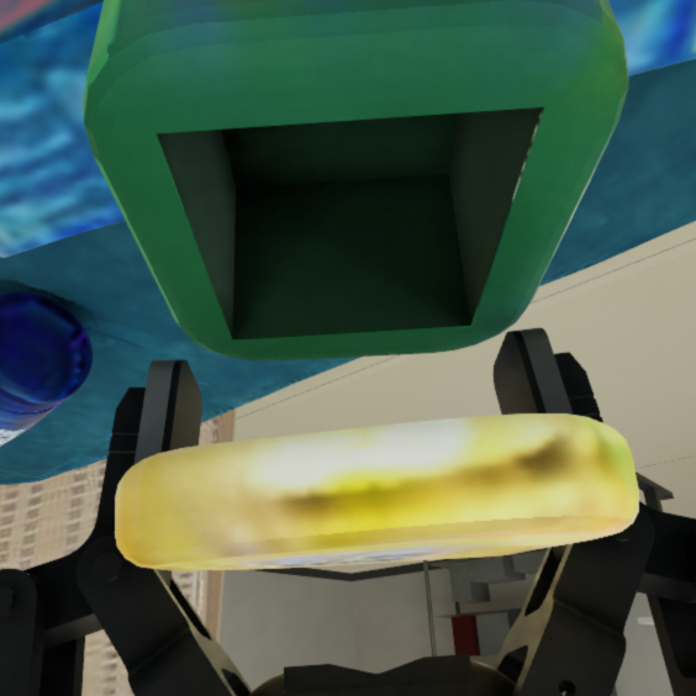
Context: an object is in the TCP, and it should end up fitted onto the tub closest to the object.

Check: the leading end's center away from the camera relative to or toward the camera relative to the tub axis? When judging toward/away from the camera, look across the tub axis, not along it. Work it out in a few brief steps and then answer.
Leading end at [360, 472], tub at [352, 260]
Gap along the axis ≈ 27.9 mm
Pushed straight on, it lands at [351, 339]
Its miss has a component of 77.6 px away from the camera
Scale that way ≈ 2.83 px/mm
Offset = 77.6 / 2.83 = 27.4 mm
Final answer: Away
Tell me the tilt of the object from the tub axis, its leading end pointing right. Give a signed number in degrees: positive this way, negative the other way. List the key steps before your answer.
Leading end at [360, 472]
10 mm back along its center line: [363, 527]
If it were straight, that would be at [363, 526]
The difference has a component of 0.4 px right
At about 5.57 px/mm, that's 0.4 / 5.57 = 0.1 mm
Its tail end leans asin(0.1 / 10) = 1° that way, so its leading end points left
Final answer: -1
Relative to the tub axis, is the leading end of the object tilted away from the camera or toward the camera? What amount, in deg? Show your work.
If it were straight, the object would be seen about 74° from end-on
It's seen about 81° from end-on
Its tail end leans 81 - 74 = 7° away from the camera, so its leading end points toward the camera
Final answer: 7° toward
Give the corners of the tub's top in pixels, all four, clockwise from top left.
[60, 79], [655, 42], [503, 353], [202, 368]
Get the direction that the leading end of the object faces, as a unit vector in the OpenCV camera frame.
[-0.05, -0.96, 0.28]
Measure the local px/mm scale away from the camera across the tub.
3.5
